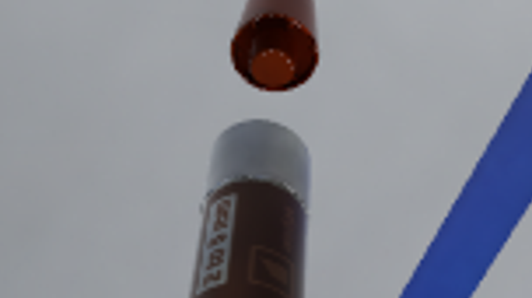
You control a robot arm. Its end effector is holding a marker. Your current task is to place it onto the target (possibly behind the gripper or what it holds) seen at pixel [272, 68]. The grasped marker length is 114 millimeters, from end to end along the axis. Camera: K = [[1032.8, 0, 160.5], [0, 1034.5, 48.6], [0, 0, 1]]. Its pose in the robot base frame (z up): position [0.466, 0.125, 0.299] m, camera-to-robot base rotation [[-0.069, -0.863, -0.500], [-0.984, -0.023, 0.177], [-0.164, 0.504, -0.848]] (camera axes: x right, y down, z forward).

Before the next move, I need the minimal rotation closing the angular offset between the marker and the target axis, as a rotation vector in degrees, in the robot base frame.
[-2, -1, 0]
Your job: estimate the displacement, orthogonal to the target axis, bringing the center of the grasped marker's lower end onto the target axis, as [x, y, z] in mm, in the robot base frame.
[-0.1, 0.1, 0.0]
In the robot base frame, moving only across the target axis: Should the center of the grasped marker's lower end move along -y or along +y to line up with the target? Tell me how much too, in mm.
0.1 mm +y
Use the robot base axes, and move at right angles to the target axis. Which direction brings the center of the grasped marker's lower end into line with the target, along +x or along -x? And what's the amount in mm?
0.1 mm -x
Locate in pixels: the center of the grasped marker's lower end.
(259, 161)
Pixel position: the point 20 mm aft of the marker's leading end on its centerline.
(252, 233)
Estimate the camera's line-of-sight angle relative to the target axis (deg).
32
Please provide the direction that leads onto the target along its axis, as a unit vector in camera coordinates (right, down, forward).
[0.16, -0.50, 0.85]
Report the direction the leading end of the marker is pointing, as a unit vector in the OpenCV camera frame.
[0.14, -0.49, 0.86]
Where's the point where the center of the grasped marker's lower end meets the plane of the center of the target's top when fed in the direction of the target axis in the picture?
(272, 68)
